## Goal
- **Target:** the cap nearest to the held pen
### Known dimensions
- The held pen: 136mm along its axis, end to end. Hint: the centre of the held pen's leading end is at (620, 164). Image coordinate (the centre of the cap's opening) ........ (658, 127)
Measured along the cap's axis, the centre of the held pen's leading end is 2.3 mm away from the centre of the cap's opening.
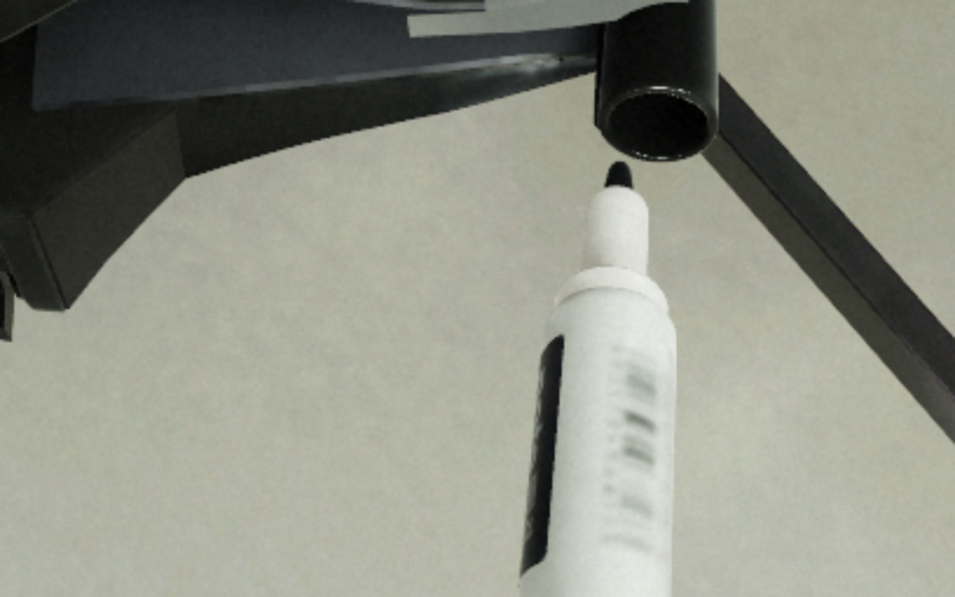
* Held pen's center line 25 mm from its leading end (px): (610, 322)
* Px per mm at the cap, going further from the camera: 5.3
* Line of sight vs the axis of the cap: 55.2 degrees

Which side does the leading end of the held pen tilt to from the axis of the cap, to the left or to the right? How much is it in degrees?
Right, 0.8 degrees

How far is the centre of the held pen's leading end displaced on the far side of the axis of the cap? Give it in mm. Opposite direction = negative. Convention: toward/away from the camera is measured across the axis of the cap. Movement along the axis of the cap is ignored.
4.1

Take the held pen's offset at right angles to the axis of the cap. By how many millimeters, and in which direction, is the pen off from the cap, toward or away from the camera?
4.1 mm away from the camera

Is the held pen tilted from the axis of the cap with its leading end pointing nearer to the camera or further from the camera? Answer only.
Further

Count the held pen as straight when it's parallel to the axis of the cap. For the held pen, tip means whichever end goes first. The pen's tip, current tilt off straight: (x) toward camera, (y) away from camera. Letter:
y
